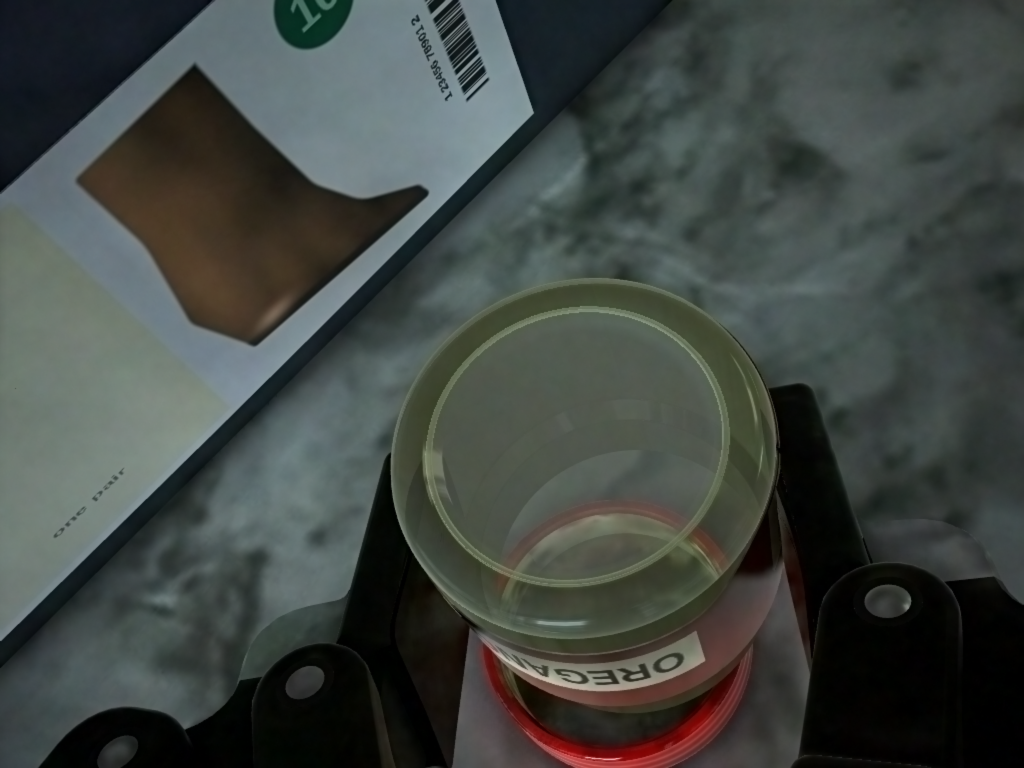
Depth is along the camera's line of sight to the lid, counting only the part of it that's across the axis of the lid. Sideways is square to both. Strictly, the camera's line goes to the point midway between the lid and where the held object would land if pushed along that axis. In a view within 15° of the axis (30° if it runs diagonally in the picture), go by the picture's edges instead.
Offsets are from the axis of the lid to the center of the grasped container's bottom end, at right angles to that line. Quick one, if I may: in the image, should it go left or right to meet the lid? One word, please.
left
